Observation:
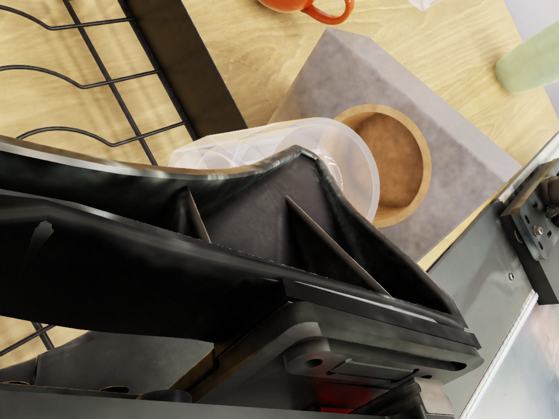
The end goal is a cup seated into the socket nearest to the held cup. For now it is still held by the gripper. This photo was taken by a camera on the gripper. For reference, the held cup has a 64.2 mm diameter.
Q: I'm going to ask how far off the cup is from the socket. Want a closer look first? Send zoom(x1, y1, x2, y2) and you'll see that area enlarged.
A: zoom(220, 50, 480, 310)
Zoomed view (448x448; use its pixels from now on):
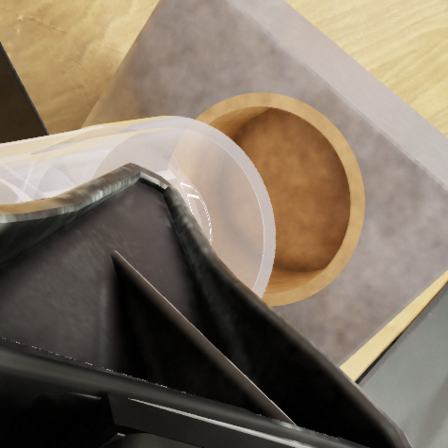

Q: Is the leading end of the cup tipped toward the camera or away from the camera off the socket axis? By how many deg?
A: 1° away

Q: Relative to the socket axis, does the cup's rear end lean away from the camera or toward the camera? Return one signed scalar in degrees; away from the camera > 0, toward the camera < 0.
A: -1

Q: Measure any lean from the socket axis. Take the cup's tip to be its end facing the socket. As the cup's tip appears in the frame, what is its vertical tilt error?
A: Tip tilted down

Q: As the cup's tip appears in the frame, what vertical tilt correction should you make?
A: Tip tilted up

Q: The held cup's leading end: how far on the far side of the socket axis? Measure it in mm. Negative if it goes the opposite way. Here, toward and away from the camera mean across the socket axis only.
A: -2.7

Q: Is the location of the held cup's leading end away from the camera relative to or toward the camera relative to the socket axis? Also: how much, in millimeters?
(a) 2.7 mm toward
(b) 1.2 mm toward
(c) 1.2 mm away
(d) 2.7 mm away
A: a
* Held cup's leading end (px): (165, 235)
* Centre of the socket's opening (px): (256, 202)
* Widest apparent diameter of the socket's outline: 188 px
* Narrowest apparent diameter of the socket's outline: 174 px
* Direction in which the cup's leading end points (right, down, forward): [0.58, -0.13, 0.80]
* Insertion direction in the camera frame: [0.58, -0.21, 0.79]
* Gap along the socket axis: 66.4 mm
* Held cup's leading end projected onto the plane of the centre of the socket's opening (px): (263, 202)
